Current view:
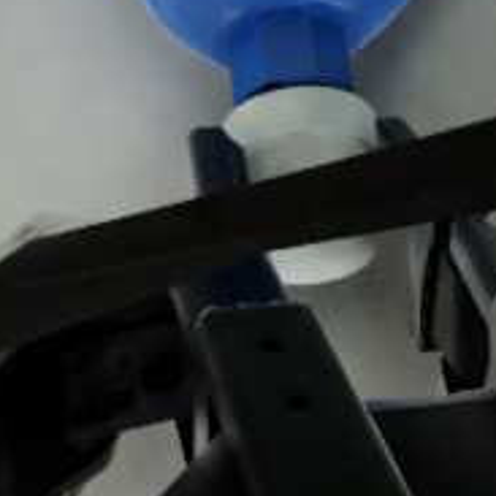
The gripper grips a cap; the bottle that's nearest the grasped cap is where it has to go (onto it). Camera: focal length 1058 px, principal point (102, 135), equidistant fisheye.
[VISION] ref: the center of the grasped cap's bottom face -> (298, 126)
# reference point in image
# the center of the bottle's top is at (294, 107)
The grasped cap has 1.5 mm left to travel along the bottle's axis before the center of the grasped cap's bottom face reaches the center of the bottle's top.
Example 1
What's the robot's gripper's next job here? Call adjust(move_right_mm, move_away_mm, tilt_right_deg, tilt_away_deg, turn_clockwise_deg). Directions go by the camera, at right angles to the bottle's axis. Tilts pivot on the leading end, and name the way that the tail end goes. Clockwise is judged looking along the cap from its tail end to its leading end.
adjust(-0.2, -4.0, 0, 4, 0)
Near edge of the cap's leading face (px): (292, 84)
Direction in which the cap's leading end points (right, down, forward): [-0.03, -0.86, 0.51]
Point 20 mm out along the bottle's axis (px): (309, 225)
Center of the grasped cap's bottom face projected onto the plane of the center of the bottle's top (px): (296, 118)
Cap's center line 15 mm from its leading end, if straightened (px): (309, 213)
